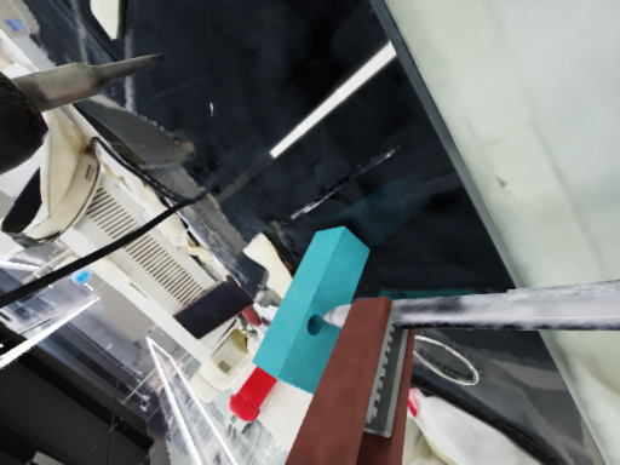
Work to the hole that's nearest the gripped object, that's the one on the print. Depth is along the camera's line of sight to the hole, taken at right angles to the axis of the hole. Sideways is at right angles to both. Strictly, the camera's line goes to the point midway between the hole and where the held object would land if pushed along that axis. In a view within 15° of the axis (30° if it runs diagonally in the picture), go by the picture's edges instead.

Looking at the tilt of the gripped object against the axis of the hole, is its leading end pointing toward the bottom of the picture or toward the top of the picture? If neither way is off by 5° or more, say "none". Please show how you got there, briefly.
Leading end at (323, 317)
50 mm back along its center line: (399, 313)
If it were straight, that would be at (401, 334)
The difference has a component of 19.5 px toward the top of the picture
At about 2.58 px/mm, that's 19.5 / 2.58 = 7.6 mm
Its back end leans asin(7.6 / 50) = 9° that way, so its leading end points toward the bottom of the picture
Answer: Down

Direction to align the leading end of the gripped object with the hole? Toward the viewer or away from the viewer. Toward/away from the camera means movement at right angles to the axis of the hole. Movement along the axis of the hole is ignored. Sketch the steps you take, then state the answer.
Leading end at (323, 317), hole at (314, 324)
Gap along the axis ≈ 2.7 mm
Pushed straight in, it lands at (320, 316)
Its miss has a component of 3.7 px away from the viewer
Scale that way ≈ 1.41 px/mm
Offset = 3.7 / 1.41 = 2.6 mm
Answer: Toward

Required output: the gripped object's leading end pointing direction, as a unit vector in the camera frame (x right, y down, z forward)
[-0.58, 0.28, 0.77]

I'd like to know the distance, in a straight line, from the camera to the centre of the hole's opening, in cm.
15.2 cm

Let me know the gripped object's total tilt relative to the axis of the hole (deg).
9
